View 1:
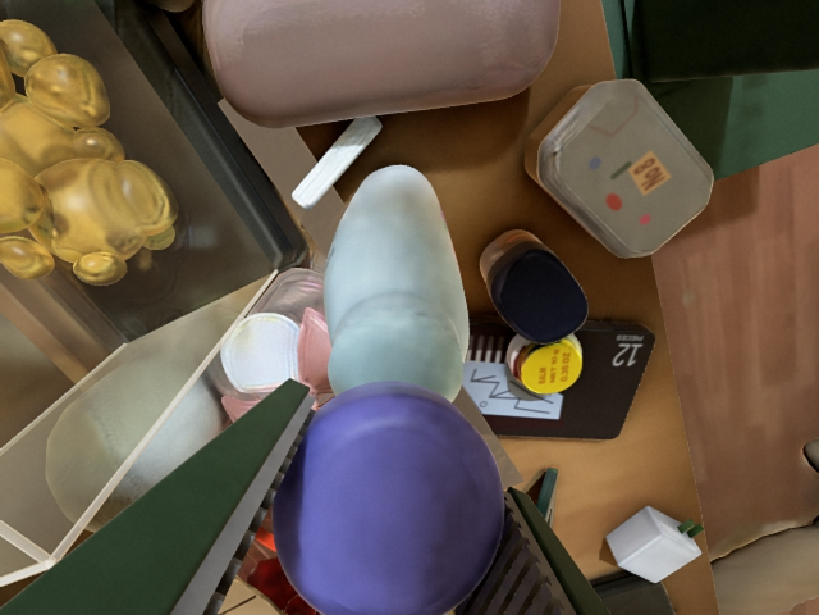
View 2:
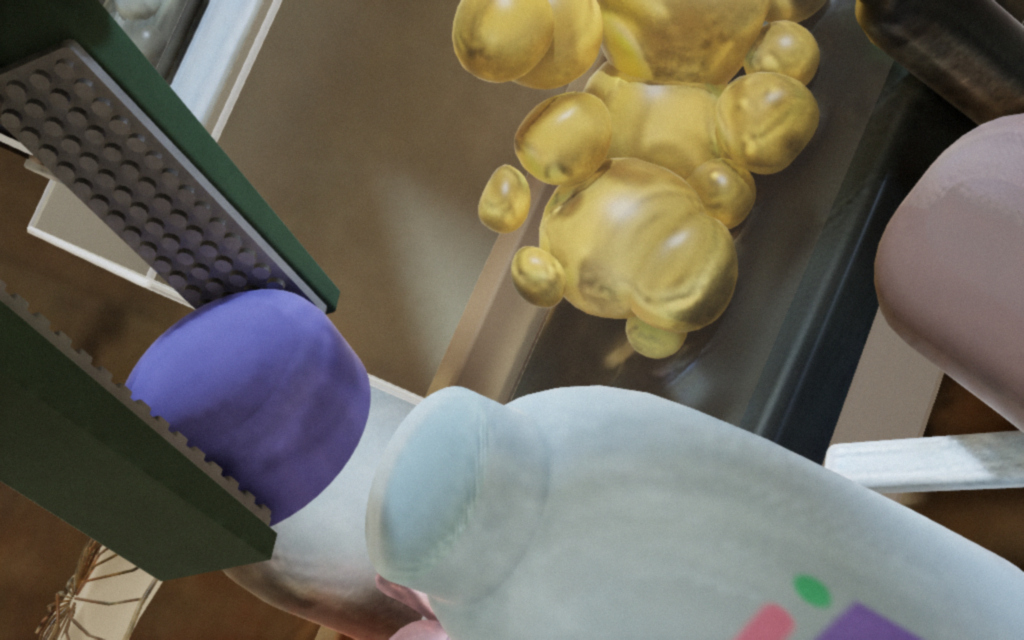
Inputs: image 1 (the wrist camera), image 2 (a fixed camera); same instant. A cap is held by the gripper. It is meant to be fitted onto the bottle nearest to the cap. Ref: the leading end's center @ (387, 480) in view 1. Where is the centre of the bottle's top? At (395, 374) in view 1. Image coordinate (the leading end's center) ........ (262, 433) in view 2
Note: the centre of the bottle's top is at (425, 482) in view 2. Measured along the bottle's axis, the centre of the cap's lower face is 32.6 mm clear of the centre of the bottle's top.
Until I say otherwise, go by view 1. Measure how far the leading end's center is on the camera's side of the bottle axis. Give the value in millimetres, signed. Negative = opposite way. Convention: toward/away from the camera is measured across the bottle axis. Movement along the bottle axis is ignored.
-3.4
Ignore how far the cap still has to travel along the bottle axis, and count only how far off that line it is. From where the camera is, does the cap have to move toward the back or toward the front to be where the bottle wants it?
front
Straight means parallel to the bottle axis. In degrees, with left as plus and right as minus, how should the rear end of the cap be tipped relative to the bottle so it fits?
+4°
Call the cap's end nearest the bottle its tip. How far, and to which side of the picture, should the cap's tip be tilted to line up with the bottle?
4° to the right
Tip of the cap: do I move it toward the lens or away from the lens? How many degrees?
Toward the lens, 27°
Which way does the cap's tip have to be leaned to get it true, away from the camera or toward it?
Toward
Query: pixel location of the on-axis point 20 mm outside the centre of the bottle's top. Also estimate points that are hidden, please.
(393, 425)
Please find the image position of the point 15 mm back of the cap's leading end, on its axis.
(392, 516)
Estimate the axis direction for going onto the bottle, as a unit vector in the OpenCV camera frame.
[-0.01, -0.45, 0.89]
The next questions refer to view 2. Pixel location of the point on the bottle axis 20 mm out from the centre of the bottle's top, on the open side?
(334, 446)
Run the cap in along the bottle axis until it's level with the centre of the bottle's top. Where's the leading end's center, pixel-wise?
(413, 492)
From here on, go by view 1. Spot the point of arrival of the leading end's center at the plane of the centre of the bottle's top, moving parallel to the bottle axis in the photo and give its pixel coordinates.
(392, 384)
